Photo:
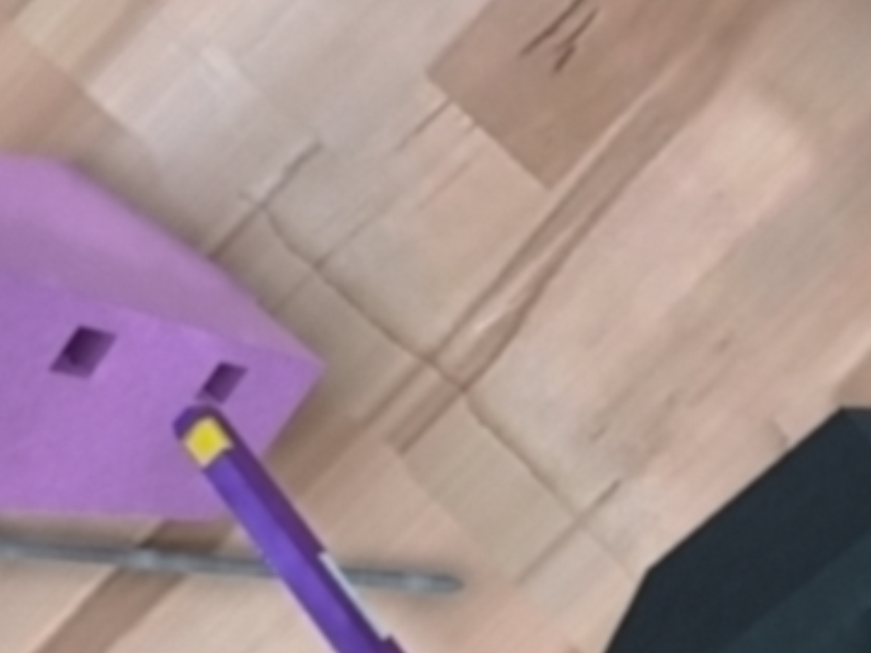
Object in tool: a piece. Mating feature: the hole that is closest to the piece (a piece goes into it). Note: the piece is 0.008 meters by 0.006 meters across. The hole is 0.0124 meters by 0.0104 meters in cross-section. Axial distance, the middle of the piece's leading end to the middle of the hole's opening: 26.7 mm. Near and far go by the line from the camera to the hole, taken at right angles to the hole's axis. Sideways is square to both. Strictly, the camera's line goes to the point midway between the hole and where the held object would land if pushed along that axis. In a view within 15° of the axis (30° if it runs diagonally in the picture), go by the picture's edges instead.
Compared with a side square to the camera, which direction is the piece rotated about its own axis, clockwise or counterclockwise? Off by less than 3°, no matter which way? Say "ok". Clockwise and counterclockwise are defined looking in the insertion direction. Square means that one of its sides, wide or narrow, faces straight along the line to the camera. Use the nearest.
Counterclockwise
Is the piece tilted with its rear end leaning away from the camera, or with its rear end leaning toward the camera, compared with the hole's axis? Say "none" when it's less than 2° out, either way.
Away
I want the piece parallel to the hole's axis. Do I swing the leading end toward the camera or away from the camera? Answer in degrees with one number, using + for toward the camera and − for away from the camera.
-10
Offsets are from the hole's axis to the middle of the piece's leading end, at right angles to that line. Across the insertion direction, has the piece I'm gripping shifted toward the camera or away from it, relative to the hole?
It has shifted toward the camera.
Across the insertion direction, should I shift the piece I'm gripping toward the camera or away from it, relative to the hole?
I should shift it away from the camera.
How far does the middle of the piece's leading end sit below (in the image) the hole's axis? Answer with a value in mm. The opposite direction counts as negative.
-5.2
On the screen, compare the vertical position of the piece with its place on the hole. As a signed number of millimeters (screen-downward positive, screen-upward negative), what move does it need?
+5.2 mm
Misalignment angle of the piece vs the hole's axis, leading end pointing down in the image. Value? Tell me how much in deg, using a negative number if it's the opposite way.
-9
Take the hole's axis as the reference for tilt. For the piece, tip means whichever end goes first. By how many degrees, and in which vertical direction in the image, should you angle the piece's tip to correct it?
9° down
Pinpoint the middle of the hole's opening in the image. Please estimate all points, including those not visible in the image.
(84, 352)
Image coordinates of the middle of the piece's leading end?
(189, 412)
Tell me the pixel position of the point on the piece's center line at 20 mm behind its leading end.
(257, 502)
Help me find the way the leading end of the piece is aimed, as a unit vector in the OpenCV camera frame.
[-0.61, -0.73, 0.31]
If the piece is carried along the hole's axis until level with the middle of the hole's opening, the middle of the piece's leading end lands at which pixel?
(96, 323)
